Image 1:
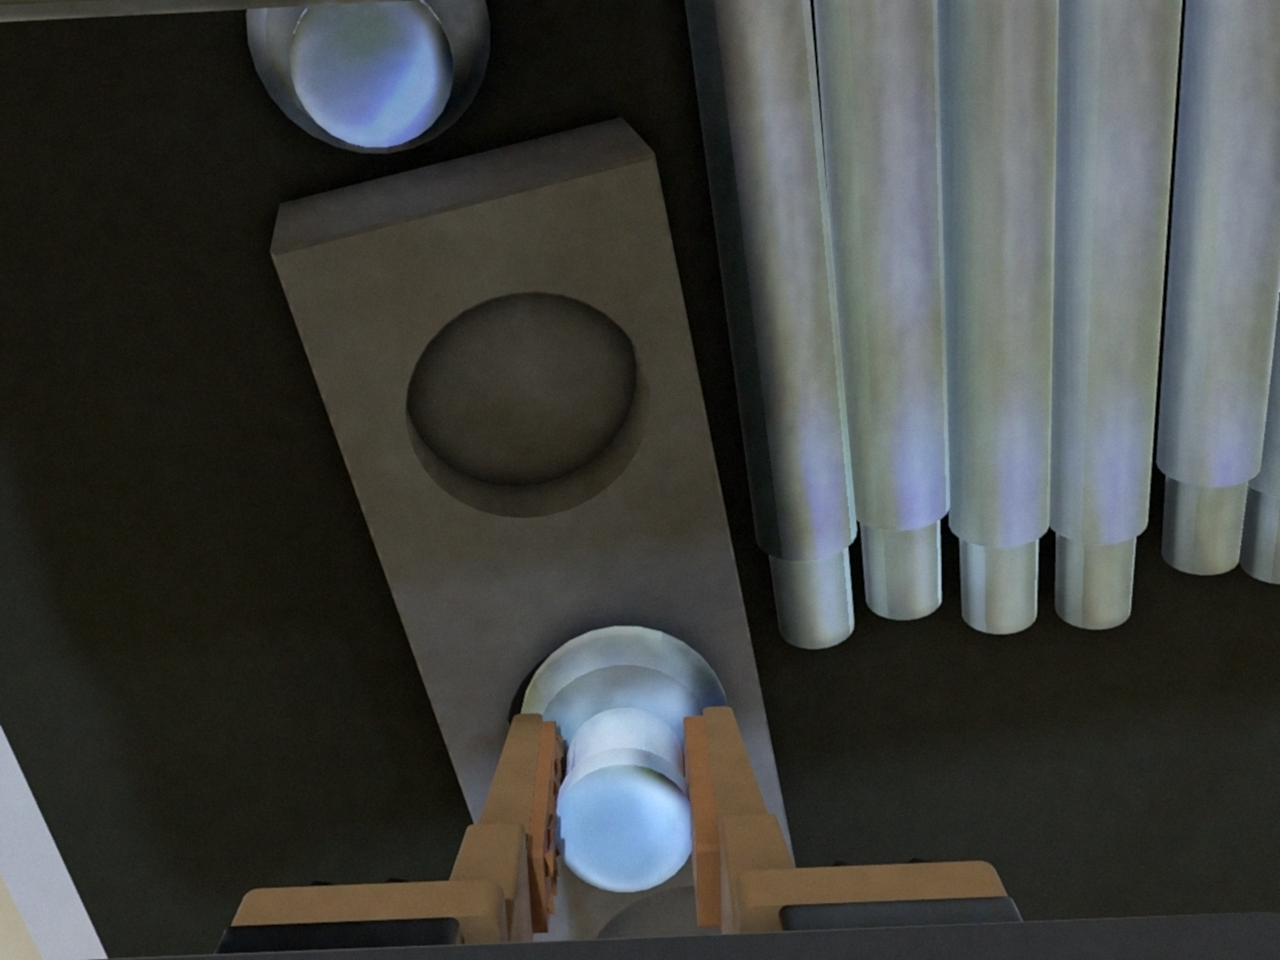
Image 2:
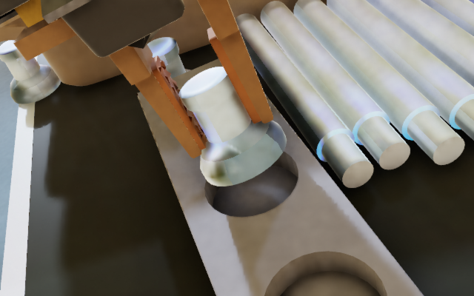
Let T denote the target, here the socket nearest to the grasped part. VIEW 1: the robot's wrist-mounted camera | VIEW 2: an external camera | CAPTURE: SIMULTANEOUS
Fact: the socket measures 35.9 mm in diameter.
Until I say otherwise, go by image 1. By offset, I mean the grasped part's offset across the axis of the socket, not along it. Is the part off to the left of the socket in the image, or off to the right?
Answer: It's off to the right.
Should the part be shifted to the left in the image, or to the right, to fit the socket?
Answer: It should be shifted to the left.
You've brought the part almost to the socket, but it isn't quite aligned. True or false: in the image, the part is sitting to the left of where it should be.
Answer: False
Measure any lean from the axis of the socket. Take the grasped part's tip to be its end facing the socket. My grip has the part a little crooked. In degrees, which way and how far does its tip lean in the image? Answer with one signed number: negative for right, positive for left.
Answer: -7°
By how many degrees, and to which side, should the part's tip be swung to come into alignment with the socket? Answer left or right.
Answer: 7 degrees, left
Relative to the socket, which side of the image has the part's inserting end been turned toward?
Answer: Right
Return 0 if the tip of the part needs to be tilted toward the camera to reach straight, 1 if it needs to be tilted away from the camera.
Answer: 0
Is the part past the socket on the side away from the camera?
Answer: No
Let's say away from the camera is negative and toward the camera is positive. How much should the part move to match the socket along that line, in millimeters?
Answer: -4.6 mm
